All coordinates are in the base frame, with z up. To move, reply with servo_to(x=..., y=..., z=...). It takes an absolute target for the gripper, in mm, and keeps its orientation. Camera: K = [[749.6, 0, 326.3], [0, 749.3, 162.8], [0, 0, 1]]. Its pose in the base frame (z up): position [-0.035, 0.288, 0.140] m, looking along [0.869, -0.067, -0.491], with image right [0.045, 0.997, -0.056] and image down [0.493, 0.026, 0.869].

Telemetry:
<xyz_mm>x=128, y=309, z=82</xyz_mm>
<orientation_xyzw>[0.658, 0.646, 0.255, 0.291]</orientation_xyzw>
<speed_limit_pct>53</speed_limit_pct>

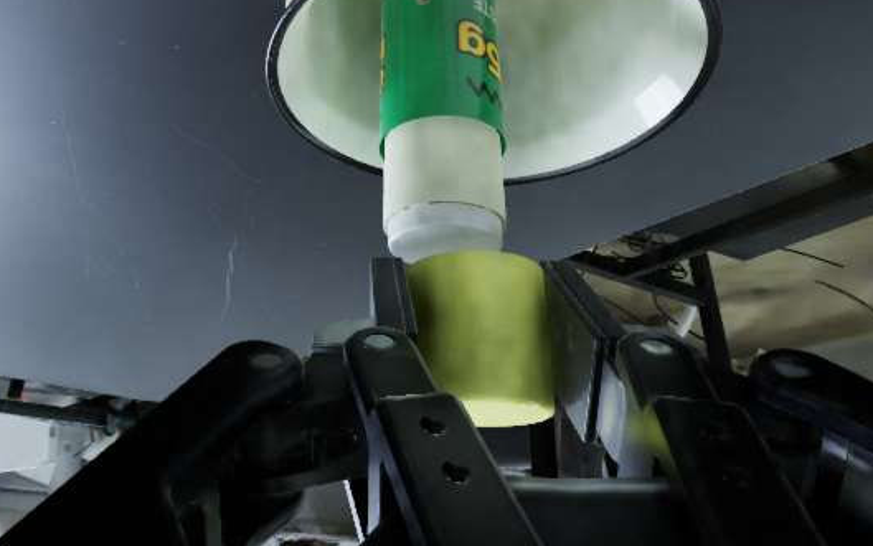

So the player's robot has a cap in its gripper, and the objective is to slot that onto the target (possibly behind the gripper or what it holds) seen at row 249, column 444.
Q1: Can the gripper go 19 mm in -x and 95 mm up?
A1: servo_to(x=109, y=309, z=177)
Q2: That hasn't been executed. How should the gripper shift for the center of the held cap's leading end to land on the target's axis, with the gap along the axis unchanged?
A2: servo_to(x=124, y=303, z=82)
